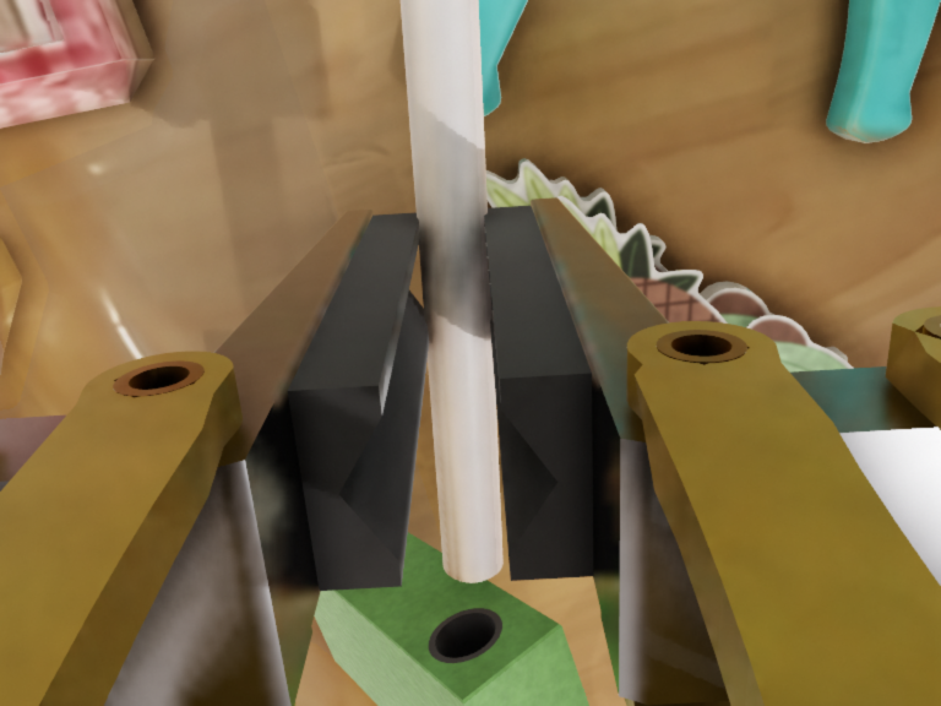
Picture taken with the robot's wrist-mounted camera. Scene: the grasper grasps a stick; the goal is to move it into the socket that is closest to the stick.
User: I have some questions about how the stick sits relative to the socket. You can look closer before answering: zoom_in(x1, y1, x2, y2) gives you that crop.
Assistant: zoom_in(270, 306, 670, 706)
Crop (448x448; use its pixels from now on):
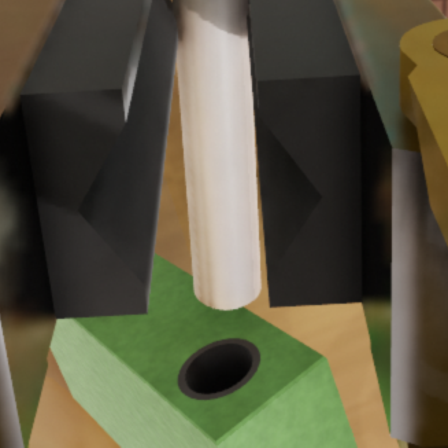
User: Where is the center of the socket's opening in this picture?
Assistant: (218, 367)
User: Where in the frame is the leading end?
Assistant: (227, 291)
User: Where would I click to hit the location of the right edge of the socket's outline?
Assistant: (251, 353)
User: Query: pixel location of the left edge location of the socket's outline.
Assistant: (185, 382)
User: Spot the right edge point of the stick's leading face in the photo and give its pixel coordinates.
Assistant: (260, 285)
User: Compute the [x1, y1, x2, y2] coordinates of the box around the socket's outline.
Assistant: [185, 343, 252, 393]
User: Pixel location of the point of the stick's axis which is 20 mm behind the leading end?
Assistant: (221, 183)
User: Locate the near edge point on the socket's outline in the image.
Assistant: (226, 389)
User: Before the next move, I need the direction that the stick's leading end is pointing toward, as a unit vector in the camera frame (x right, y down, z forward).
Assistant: [0.05, 0.93, 0.36]
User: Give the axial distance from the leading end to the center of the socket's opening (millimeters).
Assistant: 11.6
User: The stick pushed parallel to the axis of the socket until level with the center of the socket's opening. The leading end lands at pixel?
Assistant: (248, 347)
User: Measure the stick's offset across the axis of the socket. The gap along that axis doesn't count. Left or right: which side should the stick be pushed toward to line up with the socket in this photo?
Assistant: left
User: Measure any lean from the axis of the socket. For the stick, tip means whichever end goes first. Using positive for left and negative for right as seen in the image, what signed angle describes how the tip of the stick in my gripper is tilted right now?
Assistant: 14°
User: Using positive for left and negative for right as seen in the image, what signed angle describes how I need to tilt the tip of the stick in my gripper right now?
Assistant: -14°
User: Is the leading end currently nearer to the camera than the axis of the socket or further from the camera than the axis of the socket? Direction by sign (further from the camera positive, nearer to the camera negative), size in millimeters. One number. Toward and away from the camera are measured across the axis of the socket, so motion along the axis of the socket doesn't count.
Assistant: 1.9
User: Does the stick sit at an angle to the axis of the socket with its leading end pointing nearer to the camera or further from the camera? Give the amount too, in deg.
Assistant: 5 deg further
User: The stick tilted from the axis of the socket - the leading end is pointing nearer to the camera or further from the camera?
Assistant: Further
